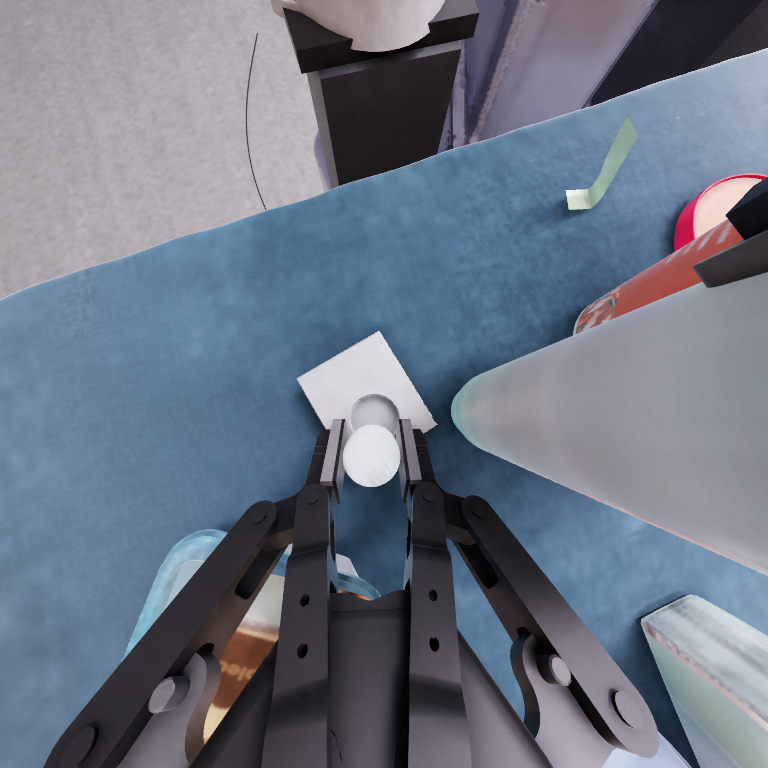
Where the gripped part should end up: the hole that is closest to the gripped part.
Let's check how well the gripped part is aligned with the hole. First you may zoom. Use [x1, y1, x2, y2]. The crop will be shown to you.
[290, 400, 460, 570]
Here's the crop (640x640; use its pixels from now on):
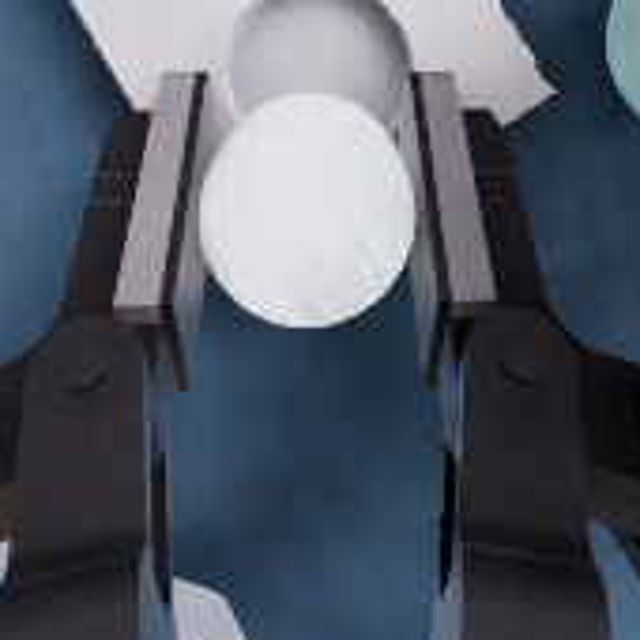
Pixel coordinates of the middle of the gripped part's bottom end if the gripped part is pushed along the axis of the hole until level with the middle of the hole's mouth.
(310, 176)
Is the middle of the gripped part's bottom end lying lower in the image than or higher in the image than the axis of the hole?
lower
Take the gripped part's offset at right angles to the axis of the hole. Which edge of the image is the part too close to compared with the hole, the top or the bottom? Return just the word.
bottom
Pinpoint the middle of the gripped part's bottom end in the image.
(308, 192)
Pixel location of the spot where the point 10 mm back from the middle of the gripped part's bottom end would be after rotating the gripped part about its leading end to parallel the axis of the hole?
(306, 205)
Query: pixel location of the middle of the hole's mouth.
(318, 72)
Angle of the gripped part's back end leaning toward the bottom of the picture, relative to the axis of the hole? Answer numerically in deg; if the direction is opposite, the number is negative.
0
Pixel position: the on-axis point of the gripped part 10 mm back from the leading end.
(307, 205)
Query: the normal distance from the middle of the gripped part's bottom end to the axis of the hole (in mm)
17.7
